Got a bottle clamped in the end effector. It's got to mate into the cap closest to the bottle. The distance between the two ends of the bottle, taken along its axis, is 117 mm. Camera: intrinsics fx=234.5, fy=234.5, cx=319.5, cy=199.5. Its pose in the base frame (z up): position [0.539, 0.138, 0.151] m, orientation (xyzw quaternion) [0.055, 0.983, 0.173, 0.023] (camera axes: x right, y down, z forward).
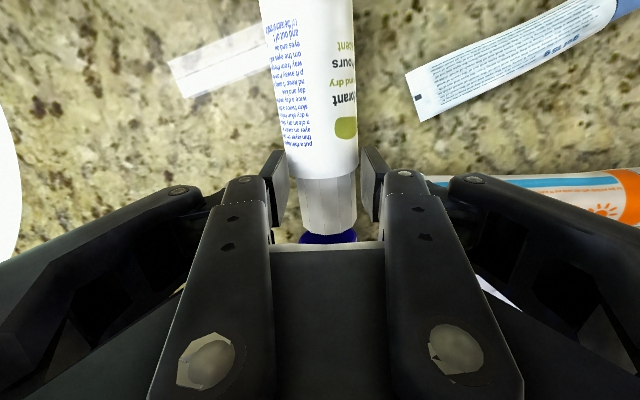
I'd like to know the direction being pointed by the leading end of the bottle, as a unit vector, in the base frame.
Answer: [0.01, 0.99, -0.14]
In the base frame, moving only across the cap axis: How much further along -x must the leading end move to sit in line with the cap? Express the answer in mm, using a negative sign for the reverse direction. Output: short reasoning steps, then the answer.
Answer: Move right ≈ -2.4 mm, along [-1.00, 0.00, -0.05]
Move farther from the camera ≈ 3.9 mm, along [0.05, 0.01, -1.00]
x: -2.4 × -1.0 + 3.9 × 0.05 = 2.6 mm
Final answer: -2.6
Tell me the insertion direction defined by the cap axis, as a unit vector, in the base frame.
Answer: [0.00, 1.00, 0.01]
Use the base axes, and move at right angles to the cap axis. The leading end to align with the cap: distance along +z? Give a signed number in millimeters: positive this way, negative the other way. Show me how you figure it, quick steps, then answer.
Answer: Move right ≈ -2.4 mm, along [-1.00, 0.00, -0.05]
Move farther from the camera ≈ 3.9 mm, along [0.05, 0.01, -1.00]
z: -2.4 × -0.05 + 3.9 × -1.0 = -3.8 mm
Final answer: -3.8
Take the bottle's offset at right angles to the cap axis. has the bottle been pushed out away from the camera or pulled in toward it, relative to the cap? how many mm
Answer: pulled in toward the camera, 3.9 mm
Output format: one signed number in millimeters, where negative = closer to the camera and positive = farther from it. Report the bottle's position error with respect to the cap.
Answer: -3.9
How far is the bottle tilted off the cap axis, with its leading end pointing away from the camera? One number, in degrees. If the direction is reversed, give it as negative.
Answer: +9
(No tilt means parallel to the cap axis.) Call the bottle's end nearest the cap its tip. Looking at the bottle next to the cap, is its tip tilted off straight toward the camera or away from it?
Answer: Its tip is tilted off away from the camera.
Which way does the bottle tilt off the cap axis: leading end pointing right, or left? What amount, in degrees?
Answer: 0°
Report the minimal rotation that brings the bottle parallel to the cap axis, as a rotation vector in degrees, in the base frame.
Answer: [9, 0, 1]
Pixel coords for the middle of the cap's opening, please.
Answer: x=327, y=236
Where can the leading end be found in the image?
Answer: x=329, y=218
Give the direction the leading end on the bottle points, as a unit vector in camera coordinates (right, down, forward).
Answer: [0.11, 0.88, 0.47]
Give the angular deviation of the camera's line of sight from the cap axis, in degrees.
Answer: 62
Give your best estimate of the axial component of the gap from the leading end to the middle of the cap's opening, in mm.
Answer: 14.1
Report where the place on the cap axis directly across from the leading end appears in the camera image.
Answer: x=325, y=216
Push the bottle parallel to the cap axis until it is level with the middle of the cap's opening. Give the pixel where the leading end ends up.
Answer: x=331, y=239
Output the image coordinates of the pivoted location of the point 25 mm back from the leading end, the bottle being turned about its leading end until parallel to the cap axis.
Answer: x=324, y=178
